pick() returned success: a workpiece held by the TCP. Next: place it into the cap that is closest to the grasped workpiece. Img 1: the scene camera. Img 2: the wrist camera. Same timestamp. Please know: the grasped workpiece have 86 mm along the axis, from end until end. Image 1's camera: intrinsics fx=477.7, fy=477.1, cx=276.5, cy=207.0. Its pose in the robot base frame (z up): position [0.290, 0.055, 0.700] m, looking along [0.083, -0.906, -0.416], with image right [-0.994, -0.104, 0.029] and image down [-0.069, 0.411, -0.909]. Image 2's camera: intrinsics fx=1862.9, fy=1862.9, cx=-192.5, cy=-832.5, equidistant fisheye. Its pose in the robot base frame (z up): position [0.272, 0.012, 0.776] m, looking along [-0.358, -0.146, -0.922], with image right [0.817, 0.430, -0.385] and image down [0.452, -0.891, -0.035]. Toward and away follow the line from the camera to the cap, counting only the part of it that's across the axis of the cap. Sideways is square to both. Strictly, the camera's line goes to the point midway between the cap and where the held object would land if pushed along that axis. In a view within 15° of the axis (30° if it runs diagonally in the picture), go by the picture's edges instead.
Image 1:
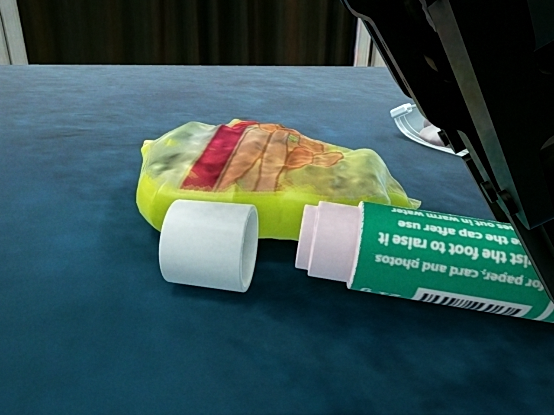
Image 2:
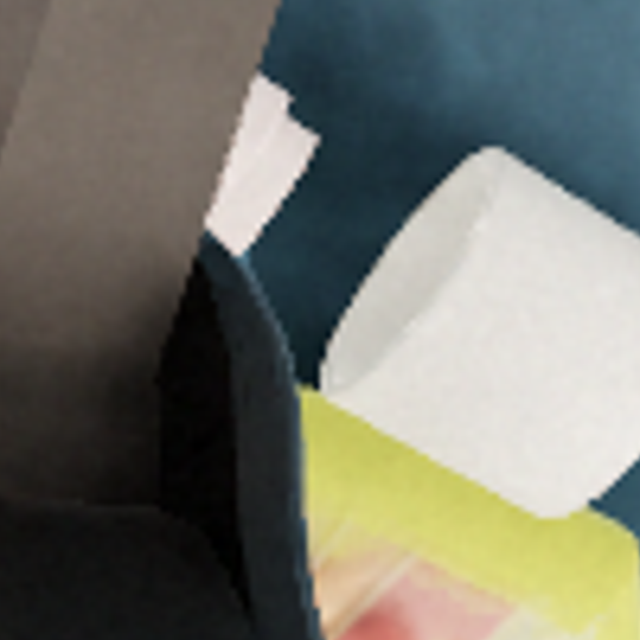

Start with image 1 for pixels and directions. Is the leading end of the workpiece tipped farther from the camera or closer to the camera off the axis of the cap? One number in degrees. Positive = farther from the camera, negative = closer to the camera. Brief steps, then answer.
If it were straight, the workpiece would be seen about 86° from end-on
It's seen about 89° from end-on
Its rear end leans 89 - 86 = 3° farther from the camera, so its leading end points closer to the camera
Answer: -3
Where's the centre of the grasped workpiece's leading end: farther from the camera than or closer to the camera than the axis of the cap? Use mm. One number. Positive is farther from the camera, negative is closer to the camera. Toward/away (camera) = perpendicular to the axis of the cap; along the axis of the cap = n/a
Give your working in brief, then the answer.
Image 1: leading end at [300, 235], cap at [250, 248]
Image 2: leading end at [251, 227], cap at [409, 271]
Let g be the gap along the axis, d the offset away from image 1's camera, and s the offset downward in image 1
s ≈ -5.2 mm
In image 1 it looks 14.3 mm out along the axis: 0.98 g + 0.17 d = 14.3
In image 2 it looks 4.0 mm across the axis (down is positive): 0.54 d - 0.84 s = 4.0
Solving: g = 14.7 mm, d = -0.7 mm
Answer: -0.7
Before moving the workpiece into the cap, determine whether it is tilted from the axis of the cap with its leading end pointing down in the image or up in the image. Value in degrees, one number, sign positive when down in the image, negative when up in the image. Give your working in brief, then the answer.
Leading end at [300, 235]
50 mm back along its center line: [471, 263]
If it were straight, that would be at [475, 253]
The difference has a component of 10.1 px down in the image
At about 3.5 px/mm, that's 10.1 / 3.5 = 2.9 mm
Its rear end leans asin(2.9 / 50) = 3° that way, so its leading end points up in the image
Answer: -3
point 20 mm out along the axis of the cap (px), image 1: [316, 255]
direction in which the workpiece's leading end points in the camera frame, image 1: [-0.99, -0.15, 0.07]
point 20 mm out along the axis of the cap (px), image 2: [223, 154]
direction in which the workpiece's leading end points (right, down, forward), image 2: [0.77, 0.47, -0.43]
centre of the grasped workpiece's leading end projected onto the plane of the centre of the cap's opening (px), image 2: [390, 314]
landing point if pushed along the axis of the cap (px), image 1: [251, 230]
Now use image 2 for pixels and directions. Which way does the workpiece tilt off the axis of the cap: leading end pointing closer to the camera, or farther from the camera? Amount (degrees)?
closer, 5°
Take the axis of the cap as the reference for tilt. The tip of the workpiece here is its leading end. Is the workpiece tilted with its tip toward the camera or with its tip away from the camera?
It's tilted 5° with its tip toward the camera.
